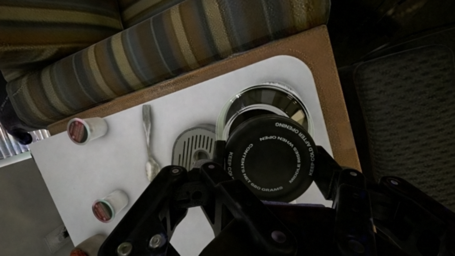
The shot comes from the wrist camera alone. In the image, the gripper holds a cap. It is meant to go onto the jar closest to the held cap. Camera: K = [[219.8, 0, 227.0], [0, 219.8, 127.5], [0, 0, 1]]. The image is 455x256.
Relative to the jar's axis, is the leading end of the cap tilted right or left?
Left
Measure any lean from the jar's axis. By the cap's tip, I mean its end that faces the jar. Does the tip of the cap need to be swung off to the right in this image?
Yes.
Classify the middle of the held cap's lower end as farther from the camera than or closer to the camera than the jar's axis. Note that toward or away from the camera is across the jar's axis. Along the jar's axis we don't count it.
Farther
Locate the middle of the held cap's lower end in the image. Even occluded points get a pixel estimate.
(268, 159)
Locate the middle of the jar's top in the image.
(258, 144)
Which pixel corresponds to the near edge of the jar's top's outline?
(268, 107)
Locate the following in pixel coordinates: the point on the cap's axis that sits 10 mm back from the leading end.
(270, 164)
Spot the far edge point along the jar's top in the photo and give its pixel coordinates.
(249, 177)
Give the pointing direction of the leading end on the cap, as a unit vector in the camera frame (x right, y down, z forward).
[0.00, -0.23, 0.97]
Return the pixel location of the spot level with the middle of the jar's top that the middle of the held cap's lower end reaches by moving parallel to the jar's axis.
(269, 153)
